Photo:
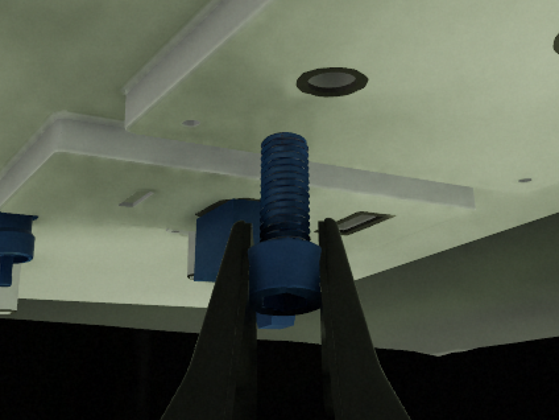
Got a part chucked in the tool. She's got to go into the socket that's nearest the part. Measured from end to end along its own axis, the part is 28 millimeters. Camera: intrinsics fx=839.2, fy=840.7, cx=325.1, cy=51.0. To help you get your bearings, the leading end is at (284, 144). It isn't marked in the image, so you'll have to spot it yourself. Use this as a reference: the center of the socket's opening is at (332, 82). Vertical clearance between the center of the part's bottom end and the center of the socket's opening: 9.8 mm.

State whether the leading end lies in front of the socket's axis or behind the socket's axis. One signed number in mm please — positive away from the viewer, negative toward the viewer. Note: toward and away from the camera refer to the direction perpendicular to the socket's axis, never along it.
+3.5

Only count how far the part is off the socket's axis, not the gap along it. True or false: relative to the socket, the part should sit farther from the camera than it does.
False

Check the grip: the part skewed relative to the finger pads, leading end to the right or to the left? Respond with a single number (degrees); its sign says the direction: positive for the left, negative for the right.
0

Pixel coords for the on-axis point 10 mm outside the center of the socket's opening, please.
(335, 136)

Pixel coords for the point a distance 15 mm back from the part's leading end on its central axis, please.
(285, 223)

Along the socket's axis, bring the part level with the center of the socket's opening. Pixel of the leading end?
(283, 92)

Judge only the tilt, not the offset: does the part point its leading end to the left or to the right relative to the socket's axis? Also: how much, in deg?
right, 1°

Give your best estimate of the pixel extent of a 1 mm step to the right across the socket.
5.7

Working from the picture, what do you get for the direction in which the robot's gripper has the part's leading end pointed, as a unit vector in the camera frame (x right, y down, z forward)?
[-0.03, -0.80, 0.59]

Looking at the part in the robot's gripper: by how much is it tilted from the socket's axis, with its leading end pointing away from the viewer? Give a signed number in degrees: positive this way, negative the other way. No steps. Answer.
+10

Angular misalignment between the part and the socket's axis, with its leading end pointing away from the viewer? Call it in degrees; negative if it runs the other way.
+10
